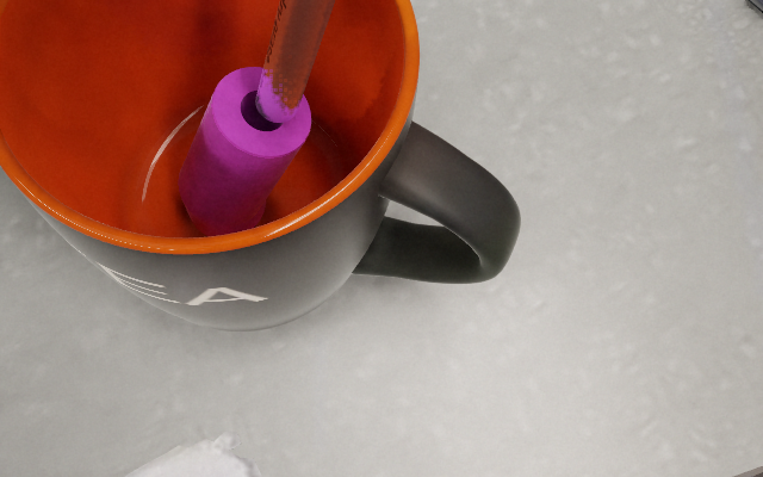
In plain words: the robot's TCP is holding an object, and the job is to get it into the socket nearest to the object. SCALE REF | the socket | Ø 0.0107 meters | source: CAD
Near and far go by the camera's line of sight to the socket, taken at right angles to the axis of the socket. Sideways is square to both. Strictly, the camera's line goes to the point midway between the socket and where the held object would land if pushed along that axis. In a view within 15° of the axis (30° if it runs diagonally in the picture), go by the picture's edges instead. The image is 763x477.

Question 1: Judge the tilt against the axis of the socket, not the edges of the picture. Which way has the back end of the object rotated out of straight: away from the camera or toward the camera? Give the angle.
Toward the camera, 5.5°
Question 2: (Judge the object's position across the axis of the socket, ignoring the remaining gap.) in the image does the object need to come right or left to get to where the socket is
left
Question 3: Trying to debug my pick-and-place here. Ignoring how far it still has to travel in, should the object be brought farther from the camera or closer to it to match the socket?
Closer
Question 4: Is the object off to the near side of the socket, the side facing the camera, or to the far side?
far
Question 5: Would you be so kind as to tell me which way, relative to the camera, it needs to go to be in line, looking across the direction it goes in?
Toward the camera
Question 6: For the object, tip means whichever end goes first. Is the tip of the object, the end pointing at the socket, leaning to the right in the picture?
Yes
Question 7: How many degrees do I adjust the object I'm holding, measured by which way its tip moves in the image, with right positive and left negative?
-6.4°
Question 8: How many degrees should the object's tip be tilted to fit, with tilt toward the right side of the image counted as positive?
-6.4°
